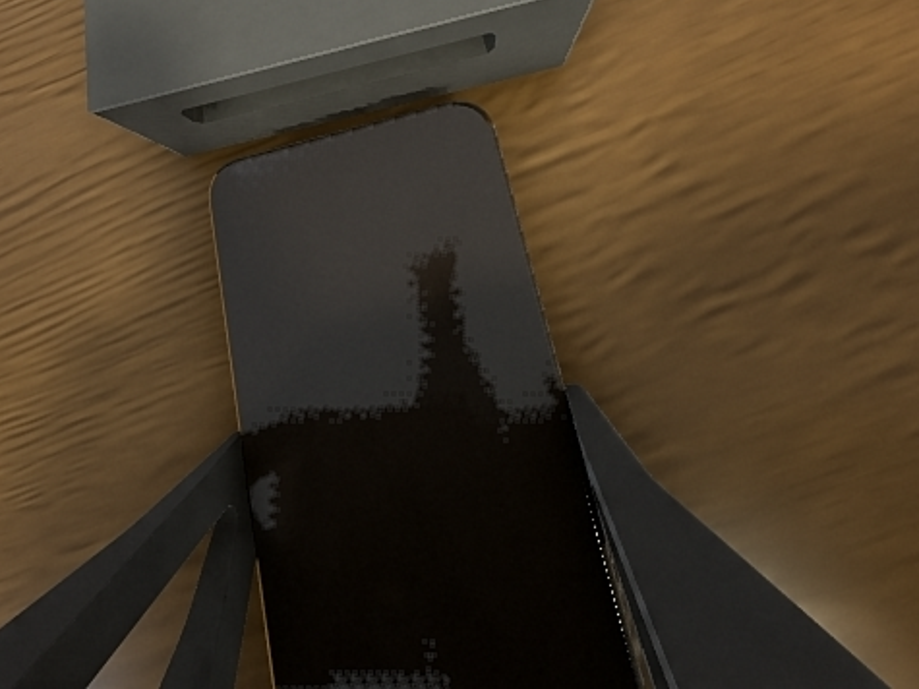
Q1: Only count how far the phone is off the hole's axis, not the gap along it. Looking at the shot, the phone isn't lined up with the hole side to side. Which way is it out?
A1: Left
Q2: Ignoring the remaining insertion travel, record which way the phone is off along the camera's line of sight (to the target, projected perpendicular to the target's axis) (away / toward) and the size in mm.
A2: Away, 8 mm
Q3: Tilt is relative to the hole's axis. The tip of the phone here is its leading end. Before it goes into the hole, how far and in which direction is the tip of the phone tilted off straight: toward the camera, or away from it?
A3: 4° toward the camera
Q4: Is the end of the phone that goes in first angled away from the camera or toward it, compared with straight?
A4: toward
